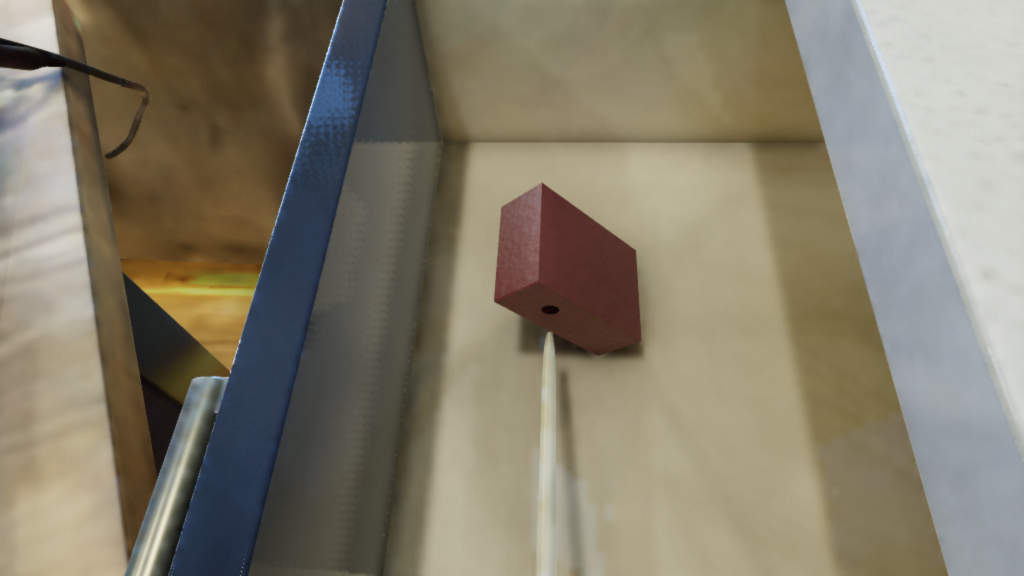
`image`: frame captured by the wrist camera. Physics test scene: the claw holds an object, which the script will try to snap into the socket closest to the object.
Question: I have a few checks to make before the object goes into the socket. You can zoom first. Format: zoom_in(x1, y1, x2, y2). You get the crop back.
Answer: zoom_in(480, 280, 600, 400)
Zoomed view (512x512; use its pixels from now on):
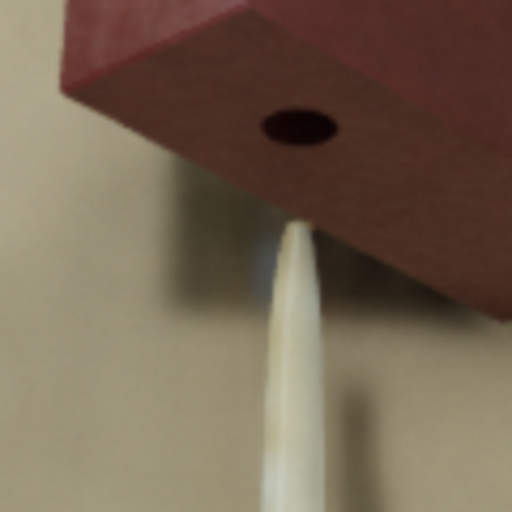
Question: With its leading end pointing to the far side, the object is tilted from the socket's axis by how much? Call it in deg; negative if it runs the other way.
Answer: +23
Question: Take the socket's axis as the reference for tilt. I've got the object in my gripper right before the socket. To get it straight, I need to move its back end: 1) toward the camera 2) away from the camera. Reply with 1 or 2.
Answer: 2
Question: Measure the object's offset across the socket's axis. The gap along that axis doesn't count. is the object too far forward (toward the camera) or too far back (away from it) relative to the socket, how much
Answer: too far back, 8.5 mm
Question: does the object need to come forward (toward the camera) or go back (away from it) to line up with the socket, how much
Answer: forward, 8.5 mm
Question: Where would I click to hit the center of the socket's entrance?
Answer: (299, 127)
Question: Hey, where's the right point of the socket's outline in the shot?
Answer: (338, 128)
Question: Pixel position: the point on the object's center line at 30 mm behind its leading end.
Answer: (293, 429)
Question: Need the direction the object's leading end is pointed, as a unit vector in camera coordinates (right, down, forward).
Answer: [0.06, -0.59, 0.80]
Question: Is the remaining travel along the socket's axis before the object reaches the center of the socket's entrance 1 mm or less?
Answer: No
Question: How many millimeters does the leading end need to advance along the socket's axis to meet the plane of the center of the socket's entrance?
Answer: 7.1 mm
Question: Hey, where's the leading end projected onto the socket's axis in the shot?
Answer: (297, 188)
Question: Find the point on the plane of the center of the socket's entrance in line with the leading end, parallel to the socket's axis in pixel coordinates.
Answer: (299, 166)
